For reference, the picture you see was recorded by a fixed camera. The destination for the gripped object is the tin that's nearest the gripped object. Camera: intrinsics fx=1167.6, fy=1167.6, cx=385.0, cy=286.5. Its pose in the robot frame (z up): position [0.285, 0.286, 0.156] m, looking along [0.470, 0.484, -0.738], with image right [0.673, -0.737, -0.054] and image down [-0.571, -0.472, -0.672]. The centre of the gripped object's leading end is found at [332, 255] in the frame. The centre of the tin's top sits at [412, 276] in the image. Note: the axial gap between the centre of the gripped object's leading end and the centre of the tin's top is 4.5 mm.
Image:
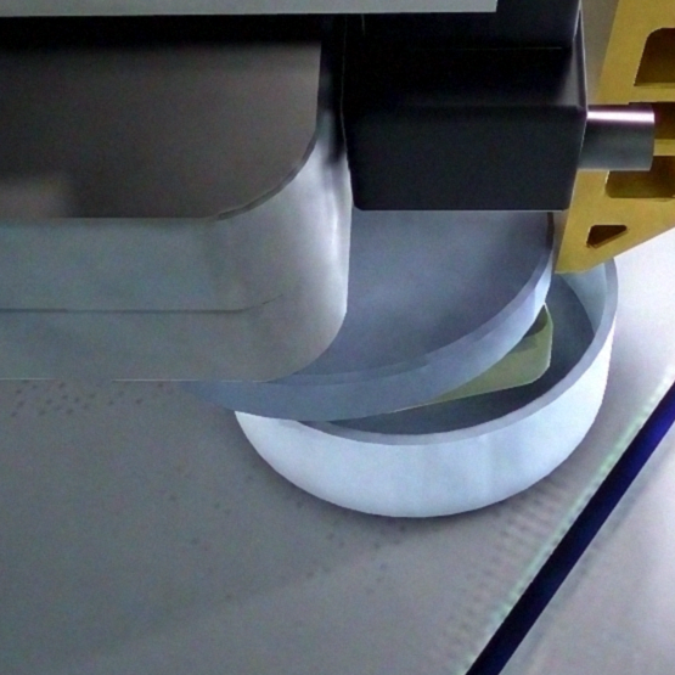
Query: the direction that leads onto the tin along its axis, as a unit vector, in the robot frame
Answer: [0.00, 0.00, -1.00]
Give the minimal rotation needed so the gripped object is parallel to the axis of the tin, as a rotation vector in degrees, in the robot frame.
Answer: [3, -4, 0]
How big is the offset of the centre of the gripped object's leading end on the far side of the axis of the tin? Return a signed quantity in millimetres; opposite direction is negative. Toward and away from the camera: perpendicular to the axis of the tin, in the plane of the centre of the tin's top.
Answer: 2
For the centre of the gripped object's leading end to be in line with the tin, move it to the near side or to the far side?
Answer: near side
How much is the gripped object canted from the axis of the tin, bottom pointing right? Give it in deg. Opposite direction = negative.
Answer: -1
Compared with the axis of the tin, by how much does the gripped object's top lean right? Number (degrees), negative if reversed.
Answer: 1
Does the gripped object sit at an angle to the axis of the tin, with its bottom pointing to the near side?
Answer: yes
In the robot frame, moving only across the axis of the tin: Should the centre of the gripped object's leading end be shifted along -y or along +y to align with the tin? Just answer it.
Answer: -y
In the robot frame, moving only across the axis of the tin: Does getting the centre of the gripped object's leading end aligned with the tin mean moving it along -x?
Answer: no
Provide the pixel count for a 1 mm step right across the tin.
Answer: 6.3
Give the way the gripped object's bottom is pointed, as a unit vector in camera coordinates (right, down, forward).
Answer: [0.05, 0.74, 0.67]
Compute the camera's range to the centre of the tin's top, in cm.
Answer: 18.6 cm
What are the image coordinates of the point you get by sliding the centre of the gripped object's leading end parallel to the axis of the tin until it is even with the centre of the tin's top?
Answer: [335, 275]
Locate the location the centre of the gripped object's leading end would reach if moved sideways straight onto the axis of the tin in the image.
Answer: [411, 257]
